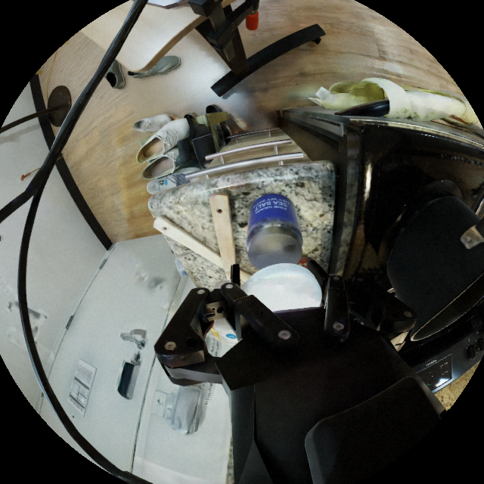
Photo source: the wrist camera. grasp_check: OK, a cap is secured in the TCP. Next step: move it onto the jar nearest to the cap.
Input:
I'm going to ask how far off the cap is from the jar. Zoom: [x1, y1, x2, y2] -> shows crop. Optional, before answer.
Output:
[190, 190, 380, 380]
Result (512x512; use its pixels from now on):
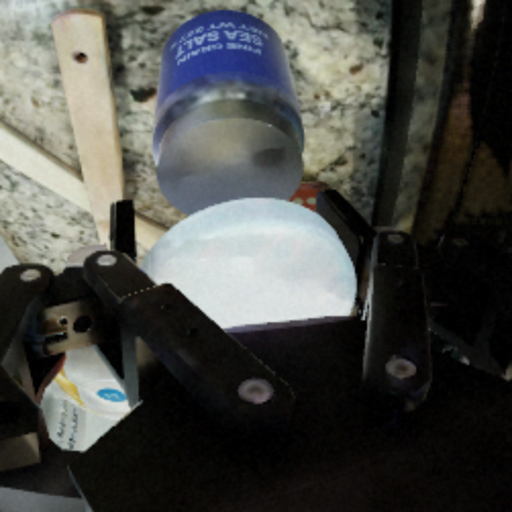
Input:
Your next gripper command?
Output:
Tilt the cap's back end 9 degrees to the left and 17 degrees away from the viewer, pivoting on its leading end. Move the cap 1.6 mm to the left and 9.5 mm away from the viewer. Then slide it straight on.
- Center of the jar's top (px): (230, 177)
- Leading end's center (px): (241, 292)
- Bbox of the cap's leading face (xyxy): [132, 197, 344, 363]
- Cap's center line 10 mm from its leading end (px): (248, 314)
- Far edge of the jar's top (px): (234, 224)
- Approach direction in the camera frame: [0.08, -0.66, 0.75]
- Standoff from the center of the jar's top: 58.1 mm
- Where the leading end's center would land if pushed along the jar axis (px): (233, 159)
